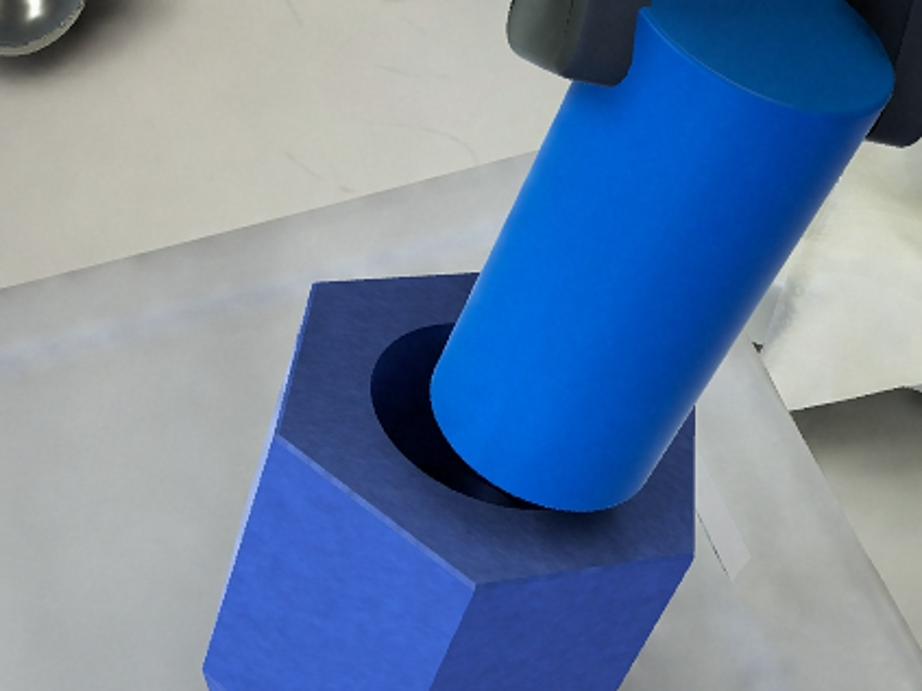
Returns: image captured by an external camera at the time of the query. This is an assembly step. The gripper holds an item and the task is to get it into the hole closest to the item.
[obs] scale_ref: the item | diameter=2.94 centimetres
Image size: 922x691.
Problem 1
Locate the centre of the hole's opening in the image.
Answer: x=497, y=412
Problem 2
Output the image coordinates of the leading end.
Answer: x=541, y=422
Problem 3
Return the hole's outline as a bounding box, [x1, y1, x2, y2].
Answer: [370, 323, 622, 509]
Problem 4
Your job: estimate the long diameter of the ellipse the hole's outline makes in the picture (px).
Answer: 263 px
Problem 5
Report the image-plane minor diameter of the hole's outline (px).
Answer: 169 px
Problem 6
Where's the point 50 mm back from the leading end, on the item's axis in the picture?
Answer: x=723, y=93
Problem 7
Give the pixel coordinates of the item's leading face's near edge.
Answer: x=510, y=496
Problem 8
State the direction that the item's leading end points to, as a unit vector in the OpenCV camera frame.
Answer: [-0.31, 0.64, 0.70]
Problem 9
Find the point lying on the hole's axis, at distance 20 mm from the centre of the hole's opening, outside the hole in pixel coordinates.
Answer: x=547, y=296
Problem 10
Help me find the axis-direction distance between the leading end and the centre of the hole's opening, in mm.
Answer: 9 mm
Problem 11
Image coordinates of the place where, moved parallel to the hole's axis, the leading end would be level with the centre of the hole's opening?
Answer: x=519, y=470
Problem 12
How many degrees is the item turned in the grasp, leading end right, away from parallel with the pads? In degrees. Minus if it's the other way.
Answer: -1
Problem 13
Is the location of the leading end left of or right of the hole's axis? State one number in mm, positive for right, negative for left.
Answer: 6
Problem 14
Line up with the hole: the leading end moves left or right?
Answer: left
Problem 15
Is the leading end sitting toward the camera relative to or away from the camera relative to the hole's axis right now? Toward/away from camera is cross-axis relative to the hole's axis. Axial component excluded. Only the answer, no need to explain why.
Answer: toward
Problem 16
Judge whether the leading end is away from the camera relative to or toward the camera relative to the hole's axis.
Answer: toward
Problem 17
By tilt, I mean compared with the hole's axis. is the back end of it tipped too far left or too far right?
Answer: right
